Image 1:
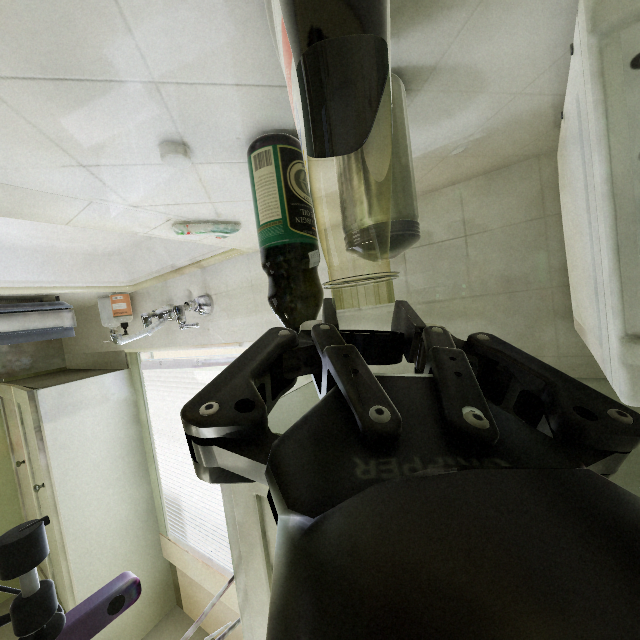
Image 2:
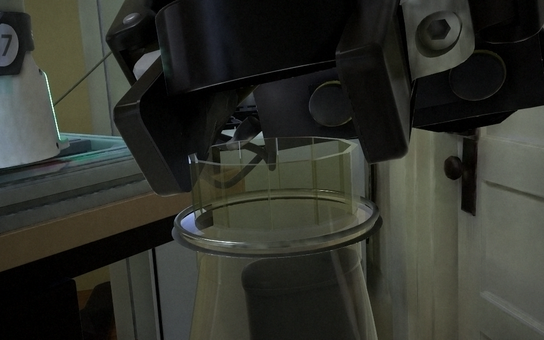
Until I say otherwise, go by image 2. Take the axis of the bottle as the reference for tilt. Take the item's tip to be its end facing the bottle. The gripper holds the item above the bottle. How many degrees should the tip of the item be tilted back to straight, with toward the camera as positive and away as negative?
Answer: -5°
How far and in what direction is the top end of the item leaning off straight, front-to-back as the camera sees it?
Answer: 5° away from the camera
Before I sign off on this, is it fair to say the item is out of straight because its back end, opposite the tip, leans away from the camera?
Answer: Yes
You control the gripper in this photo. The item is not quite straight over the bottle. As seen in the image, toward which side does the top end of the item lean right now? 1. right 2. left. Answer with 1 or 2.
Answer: 2
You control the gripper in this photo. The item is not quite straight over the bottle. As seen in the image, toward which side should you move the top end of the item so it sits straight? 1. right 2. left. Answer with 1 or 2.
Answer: 1
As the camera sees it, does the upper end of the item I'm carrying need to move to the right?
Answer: Yes
